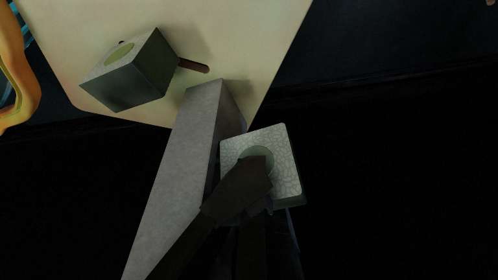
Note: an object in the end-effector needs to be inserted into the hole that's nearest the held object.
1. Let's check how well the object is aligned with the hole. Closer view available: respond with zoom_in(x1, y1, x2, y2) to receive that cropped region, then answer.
zoom_in(200, 110, 330, 240)
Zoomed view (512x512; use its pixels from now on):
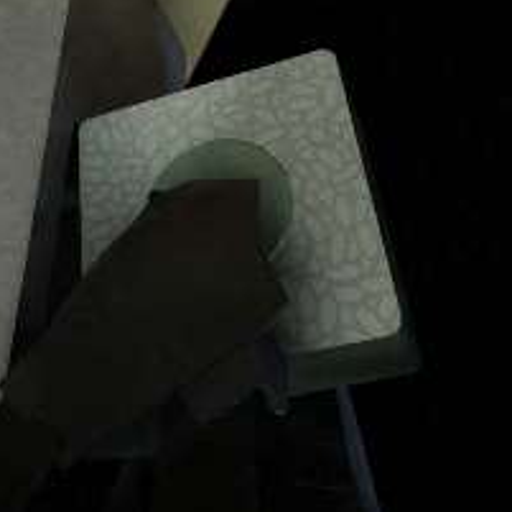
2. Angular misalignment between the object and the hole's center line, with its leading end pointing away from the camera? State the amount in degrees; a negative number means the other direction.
-1
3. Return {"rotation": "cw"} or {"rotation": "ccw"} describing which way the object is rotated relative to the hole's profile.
{"rotation": "ccw"}
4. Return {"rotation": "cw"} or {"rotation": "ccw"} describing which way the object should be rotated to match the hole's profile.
{"rotation": "cw"}
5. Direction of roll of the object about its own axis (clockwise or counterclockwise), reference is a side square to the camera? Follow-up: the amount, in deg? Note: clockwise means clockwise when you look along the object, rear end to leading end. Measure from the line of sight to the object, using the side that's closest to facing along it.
23 degrees clockwise
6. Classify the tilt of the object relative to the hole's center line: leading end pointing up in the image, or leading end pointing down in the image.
Down
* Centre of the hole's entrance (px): (94, 274)
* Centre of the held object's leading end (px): (115, 269)
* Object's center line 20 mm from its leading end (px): (251, 237)
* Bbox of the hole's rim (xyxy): [34, 118, 135, 439]
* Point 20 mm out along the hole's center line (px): (228, 256)
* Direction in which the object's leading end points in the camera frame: [-0.93, 0.27, 0.24]
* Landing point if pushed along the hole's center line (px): (92, 273)
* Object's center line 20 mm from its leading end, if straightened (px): (253, 250)
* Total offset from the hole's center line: 0.6 mm
